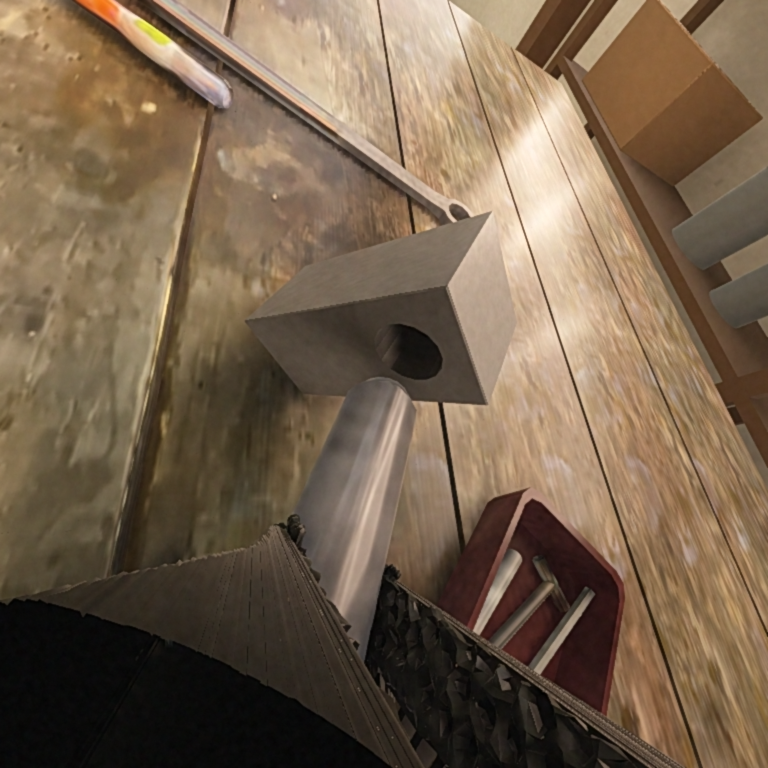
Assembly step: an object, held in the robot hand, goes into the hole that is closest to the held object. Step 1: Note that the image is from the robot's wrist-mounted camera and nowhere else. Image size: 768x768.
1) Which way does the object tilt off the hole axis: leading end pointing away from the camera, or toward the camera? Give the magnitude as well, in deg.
away, 12.9°
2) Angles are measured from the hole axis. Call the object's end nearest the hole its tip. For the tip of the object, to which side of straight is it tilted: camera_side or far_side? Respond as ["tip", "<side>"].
["tip", "far_side"]
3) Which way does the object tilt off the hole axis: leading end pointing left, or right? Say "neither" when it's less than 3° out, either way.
left
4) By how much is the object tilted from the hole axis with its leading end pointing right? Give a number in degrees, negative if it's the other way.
-8.9
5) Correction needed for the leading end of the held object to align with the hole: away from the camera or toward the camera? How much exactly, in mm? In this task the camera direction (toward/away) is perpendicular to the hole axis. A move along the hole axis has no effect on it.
toward, 8.6 mm
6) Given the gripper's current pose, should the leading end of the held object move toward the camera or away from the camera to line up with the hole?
toward
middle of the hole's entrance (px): [407, 353]
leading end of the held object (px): [385, 393]
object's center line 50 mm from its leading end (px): [337, 540]
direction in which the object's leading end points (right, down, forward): [0.23, -0.66, 0.72]
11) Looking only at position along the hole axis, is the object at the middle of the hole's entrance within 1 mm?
no
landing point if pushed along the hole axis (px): [400, 367]
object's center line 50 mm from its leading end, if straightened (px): [300, 535]
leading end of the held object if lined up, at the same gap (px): [391, 379]
